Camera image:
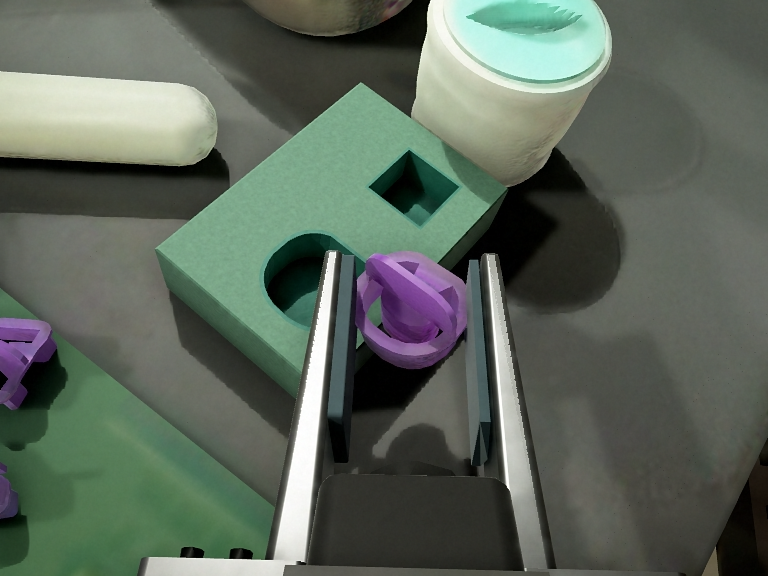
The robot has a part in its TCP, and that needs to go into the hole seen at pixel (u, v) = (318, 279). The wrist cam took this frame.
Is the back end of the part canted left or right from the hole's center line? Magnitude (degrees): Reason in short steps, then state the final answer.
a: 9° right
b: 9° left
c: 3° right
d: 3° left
Bottom at [409, 323]
20 mm back along its center line: [411, 282]
If it were straight, that would be at [424, 288]
The difference has a component of 13.7 px left
At about 4.3 px/mm, that's 13.7 / 4.3 = 3.2 mm
Its back end leans asin(3.2 / 20) = 9° that way, so its bottom points right
Answer: b
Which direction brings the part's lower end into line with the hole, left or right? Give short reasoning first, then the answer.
Bottom at [409, 323], hole at [318, 279]
Gap along the axis ≈ 11.8 mm
Pushed straight in, it lands at [402, 341]
Its miss has a component of 96.3 px right
Scale that way ≈ 3.62 px/mm
Offset = 96.3 / 3.62 = 26.6 mm
Answer: Left
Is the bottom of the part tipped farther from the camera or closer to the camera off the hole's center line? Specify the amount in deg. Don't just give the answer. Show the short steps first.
Bottom at [409, 323]
20 mm back along its center line: [411, 282]
If it were straight, that would be at [424, 288]
The difference has a component of 3.0 px farther from the camera
At about 3.77 px/mm, that's 3.0 / 3.77 = 0.8 mm
Its back end leans asin(0.8 / 20) = 2° that way, so its bottom points closer to the camera
Answer: 2° closer
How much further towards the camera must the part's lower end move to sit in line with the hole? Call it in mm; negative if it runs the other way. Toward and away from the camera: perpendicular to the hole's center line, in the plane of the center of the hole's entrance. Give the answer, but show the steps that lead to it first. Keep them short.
Bottom at [409, 323], hole at [318, 279]
Gap along the axis ≈ 11.8 mm
Pushed straight in, it lands at [402, 341]
Its miss has a component of 40.7 px closer to the camera
Scale that way ≈ 3.25 px/mm
Offset = 40.7 / 3.25 = 12.5 mm
Answer: -12.5
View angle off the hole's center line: 28°
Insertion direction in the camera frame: [-0.13, 0.45, 0.88]
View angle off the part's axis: 28°
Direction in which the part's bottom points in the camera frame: [0.02, 0.52, 0.86]
